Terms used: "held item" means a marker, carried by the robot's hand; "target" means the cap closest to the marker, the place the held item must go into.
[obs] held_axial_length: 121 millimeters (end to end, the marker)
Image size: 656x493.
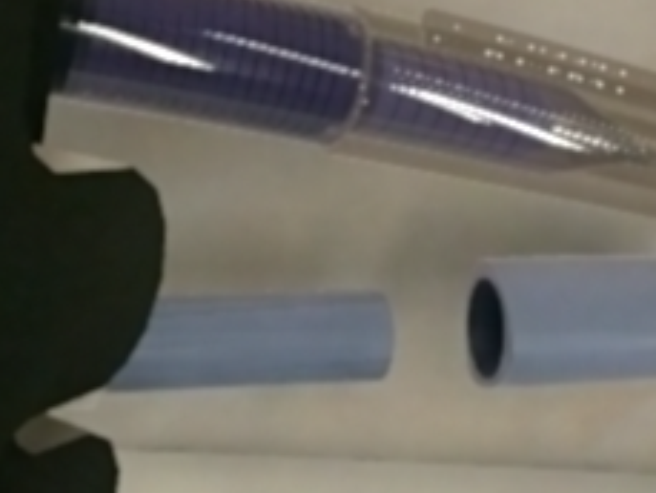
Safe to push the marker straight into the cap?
No. Tilt the marker's back end 7° away from the camera, pivoting on its leading end. Move the marker 4.8 mm towards the camera. Then push it straight in.

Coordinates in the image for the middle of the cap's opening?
(485, 328)

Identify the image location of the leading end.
(375, 334)

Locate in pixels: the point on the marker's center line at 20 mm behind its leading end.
(178, 341)

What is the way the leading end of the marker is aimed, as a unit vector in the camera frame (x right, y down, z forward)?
[0.97, -0.04, 0.25]

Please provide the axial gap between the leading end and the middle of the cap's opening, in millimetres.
9.8 mm

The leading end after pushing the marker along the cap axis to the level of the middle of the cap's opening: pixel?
(468, 331)

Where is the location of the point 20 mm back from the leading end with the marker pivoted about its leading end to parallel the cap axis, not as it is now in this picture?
(173, 343)
